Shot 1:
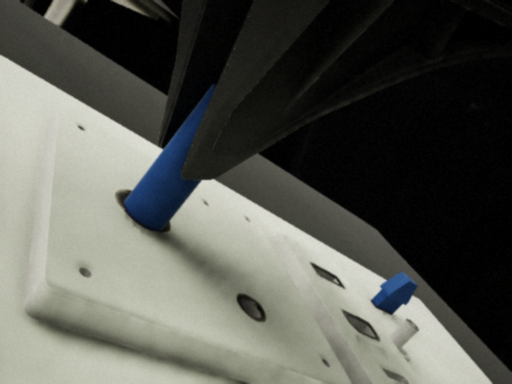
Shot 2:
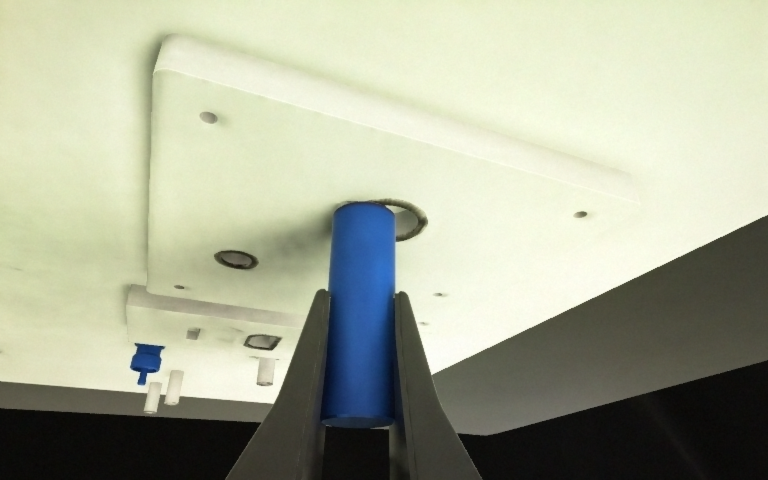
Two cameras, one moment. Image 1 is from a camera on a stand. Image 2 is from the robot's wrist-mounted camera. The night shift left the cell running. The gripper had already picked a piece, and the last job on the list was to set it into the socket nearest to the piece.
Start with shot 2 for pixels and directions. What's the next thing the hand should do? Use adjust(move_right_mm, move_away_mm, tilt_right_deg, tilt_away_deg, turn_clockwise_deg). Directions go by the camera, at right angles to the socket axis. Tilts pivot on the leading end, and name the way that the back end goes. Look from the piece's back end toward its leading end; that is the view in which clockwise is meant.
adjust(5.3, 4.2, 0, 0, 0)
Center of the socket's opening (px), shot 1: [144, 210]
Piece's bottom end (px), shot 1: [143, 216]
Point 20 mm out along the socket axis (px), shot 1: [178, 166]
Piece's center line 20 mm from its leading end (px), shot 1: [178, 170]
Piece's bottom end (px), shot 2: [364, 216]
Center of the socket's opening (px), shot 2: [385, 223]
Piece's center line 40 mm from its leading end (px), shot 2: [358, 377]
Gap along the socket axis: 1 mm
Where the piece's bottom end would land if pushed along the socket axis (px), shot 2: [364, 214]
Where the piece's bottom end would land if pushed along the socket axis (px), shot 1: [141, 218]

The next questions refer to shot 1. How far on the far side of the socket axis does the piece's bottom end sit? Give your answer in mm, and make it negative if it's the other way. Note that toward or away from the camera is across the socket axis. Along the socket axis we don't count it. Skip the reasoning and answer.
-7

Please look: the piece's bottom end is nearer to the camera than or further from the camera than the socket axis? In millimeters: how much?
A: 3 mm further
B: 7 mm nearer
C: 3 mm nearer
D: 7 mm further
B
